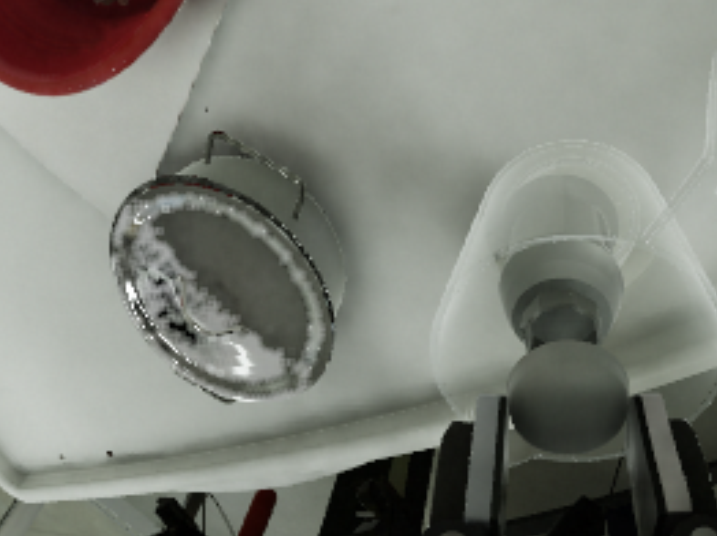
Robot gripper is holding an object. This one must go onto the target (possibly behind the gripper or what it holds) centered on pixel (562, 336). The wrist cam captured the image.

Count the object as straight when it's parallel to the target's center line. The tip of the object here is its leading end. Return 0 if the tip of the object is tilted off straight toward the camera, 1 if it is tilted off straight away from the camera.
1
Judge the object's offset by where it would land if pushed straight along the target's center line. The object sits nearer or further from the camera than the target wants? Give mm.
Nearer, 5 mm.
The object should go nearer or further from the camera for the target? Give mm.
Further, 5 mm.
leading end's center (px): (567, 391)
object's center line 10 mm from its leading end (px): (569, 416)
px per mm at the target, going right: 3.5
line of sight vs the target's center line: 38°
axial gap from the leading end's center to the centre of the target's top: 29 mm
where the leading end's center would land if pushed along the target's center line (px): (565, 321)
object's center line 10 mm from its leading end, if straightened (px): (568, 420)
